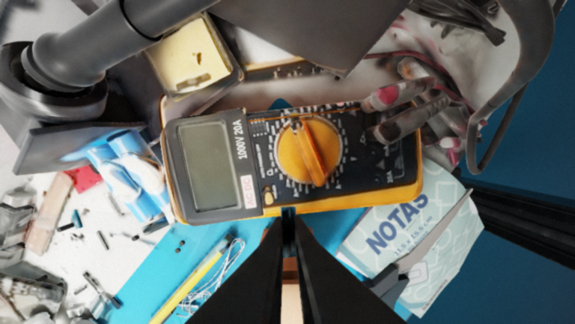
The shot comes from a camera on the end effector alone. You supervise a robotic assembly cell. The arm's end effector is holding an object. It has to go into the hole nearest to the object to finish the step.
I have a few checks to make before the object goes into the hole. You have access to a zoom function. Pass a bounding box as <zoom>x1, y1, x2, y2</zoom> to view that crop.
<zoom>230, 200, 330, 300</zoom>
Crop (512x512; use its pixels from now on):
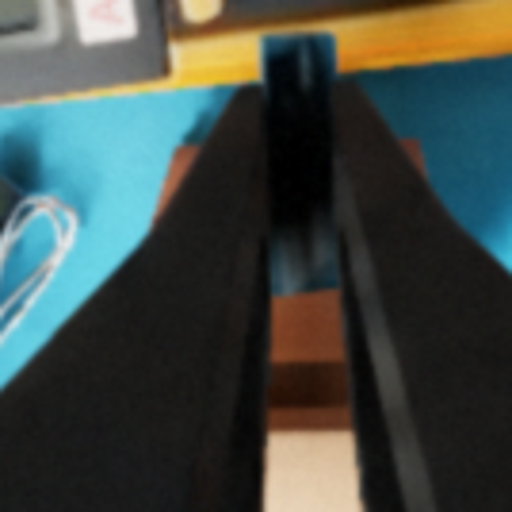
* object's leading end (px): (306, 289)
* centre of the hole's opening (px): (296, 384)
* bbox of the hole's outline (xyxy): [240, 360, 352, 409]
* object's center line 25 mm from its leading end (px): (297, 67)
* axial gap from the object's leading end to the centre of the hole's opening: 10.3 mm
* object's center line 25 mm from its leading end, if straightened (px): (297, 80)
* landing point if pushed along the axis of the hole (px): (310, 372)

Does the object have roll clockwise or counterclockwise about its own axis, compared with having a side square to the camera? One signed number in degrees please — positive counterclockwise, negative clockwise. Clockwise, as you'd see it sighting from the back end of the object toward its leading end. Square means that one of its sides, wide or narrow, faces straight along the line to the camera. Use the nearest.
13

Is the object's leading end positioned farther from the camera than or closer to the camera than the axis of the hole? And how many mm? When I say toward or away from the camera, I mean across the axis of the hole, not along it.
farther, 1.8 mm

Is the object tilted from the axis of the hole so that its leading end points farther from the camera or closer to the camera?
closer

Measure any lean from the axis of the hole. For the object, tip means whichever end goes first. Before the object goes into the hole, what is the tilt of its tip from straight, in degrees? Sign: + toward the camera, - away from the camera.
+13°

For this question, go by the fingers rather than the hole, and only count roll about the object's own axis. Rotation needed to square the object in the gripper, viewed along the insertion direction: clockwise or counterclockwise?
Clockwise

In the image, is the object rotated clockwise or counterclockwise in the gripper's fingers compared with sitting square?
counterclockwise

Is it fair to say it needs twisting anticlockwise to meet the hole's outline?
No

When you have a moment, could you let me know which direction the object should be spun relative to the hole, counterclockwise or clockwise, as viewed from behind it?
Clockwise
